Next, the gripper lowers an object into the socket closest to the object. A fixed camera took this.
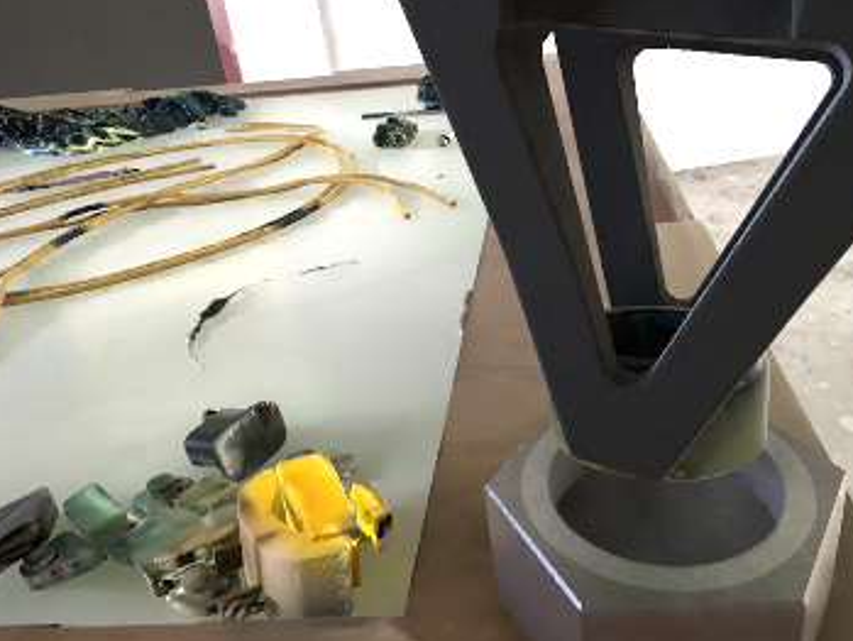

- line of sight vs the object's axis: 64.5°
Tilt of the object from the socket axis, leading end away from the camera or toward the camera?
toward
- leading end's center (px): (655, 432)
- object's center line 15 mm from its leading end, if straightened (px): (655, 356)
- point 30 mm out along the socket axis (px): (665, 315)
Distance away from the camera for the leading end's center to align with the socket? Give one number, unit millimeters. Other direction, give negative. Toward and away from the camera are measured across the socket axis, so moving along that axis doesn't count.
-6.4
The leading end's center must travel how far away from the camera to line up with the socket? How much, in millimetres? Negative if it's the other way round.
-6.4
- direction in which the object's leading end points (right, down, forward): [0.05, 0.96, 0.27]
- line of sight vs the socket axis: 49.9°
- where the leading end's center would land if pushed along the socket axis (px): (655, 452)
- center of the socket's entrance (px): (662, 477)
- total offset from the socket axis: 6.5 mm
